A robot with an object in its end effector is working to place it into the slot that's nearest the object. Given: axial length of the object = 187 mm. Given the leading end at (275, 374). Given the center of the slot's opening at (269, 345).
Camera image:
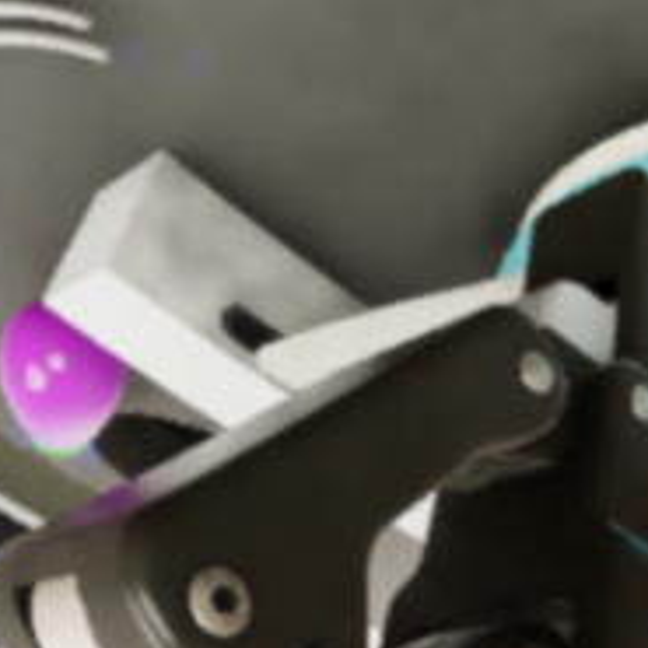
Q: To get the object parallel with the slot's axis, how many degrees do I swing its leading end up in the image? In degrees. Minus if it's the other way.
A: 0

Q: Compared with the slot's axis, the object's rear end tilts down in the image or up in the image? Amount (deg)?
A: 0°
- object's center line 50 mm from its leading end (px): (454, 306)
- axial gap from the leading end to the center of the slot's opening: 2 mm
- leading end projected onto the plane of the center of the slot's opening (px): (270, 376)
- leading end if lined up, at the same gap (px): (274, 343)
